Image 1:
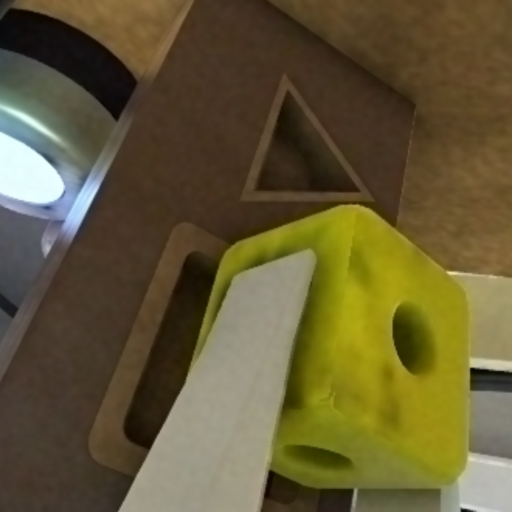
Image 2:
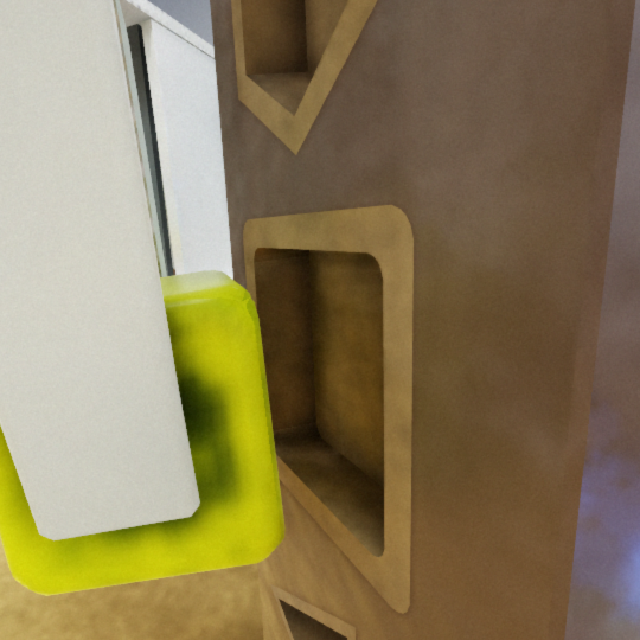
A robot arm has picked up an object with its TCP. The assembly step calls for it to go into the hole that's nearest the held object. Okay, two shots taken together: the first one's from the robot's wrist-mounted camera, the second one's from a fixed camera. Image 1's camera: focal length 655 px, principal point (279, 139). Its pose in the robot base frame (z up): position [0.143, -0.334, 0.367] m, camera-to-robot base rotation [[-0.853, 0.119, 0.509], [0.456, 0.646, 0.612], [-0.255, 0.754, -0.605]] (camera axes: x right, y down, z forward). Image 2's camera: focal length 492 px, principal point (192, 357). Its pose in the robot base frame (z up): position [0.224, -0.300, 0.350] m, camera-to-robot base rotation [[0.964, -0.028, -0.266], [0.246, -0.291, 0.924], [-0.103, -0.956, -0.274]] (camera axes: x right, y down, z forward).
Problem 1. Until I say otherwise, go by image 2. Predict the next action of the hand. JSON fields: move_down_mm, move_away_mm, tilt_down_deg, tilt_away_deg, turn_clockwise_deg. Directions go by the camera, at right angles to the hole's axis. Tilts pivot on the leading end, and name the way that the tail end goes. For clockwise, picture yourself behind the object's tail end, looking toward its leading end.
{"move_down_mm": -0.2, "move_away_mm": -0.3, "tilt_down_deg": 2, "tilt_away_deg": -12, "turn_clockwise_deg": 1}
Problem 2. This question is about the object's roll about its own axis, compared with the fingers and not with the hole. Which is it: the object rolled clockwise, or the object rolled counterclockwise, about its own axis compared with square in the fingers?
Counterclockwise
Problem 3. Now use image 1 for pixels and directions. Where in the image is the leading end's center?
(263, 364)
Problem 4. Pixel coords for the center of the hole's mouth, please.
(240, 372)
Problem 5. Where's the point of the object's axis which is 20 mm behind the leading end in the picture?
(344, 350)
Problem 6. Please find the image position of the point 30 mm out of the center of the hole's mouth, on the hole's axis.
(329, 345)
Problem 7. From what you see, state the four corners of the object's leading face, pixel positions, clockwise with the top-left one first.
(221, 244), (334, 319), (307, 489), (168, 424)
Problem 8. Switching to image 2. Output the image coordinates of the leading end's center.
(253, 390)
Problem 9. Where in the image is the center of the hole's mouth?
(307, 379)
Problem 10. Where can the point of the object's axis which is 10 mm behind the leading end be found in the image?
(187, 401)
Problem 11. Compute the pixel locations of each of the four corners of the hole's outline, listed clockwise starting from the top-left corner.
(252, 247), (383, 253), (384, 567), (267, 444)
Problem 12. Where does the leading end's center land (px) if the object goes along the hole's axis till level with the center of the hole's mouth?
(306, 380)
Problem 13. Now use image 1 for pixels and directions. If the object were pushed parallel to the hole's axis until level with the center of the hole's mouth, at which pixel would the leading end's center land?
(241, 370)
